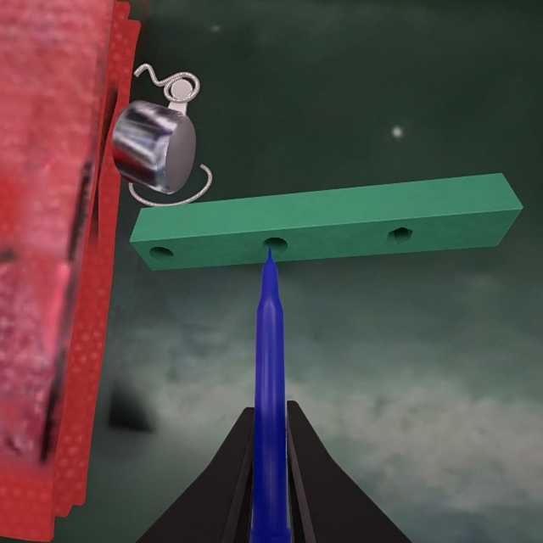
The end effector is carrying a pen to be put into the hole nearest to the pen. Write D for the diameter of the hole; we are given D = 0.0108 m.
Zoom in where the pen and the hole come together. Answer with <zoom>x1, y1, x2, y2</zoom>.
<zoom>200, 190, 340, 330</zoom>
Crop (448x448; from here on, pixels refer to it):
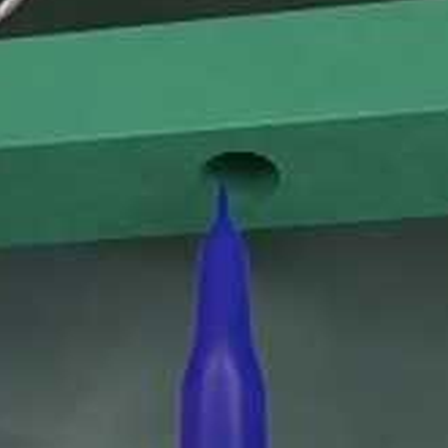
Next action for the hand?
Swing the pen's back end 12° toward the camera, pivoting on its leading end. Move the pen 2.1 mm right and 2.7 mm away from the camera. Then slide it straight in.
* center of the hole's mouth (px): (239, 178)
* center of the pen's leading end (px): (222, 185)
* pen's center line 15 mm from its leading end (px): (222, 295)
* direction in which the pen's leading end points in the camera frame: [0.00, -0.92, 0.39]
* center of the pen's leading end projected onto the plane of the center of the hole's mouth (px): (223, 164)
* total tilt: 12°
